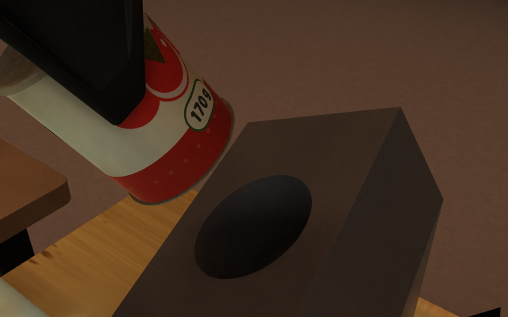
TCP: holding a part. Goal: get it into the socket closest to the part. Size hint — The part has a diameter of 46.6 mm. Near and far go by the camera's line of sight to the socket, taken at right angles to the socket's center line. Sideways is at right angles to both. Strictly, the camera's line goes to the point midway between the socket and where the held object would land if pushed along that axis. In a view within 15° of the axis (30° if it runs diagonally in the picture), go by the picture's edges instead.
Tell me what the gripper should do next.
Swing the part's rear end 7° right and 7° farther from the camera, pivoting on its leading end. Shift the part 3.9 mm right and 13.4 mm closer to the camera. Then guide it straight in.
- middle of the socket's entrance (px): (251, 223)
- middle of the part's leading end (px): (178, 148)
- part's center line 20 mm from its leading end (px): (140, 111)
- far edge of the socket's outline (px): (228, 195)
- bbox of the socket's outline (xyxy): [194, 174, 311, 278]
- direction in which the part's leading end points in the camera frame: [0.54, 0.57, 0.62]
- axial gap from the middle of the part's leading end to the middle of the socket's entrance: 34.3 mm
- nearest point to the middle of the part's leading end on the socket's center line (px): (198, 154)
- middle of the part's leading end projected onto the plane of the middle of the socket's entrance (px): (229, 213)
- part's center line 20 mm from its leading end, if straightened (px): (144, 104)
